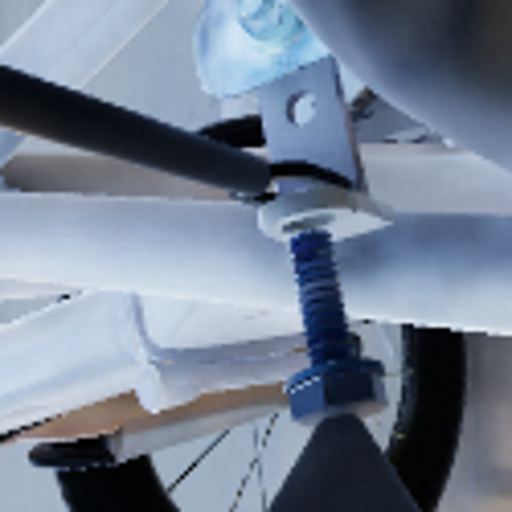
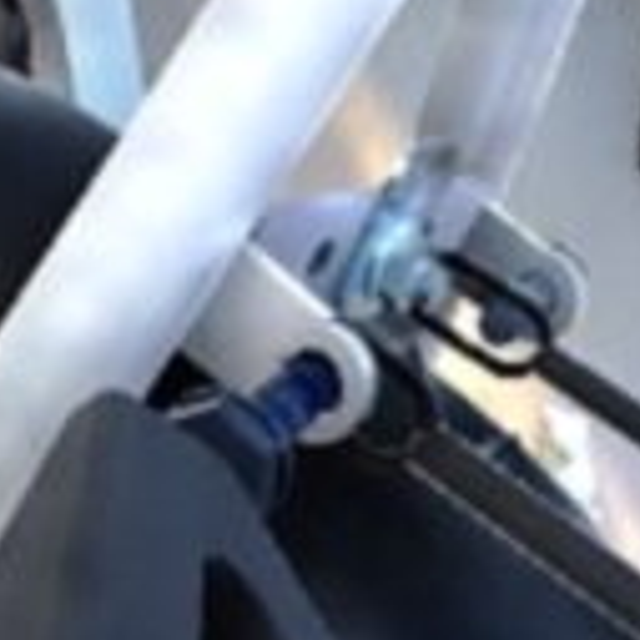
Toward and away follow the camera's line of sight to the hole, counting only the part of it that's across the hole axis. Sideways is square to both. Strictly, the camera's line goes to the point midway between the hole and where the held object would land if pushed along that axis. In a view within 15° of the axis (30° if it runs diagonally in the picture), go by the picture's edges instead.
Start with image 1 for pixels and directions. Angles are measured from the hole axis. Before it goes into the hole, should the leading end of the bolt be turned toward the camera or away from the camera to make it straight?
toward
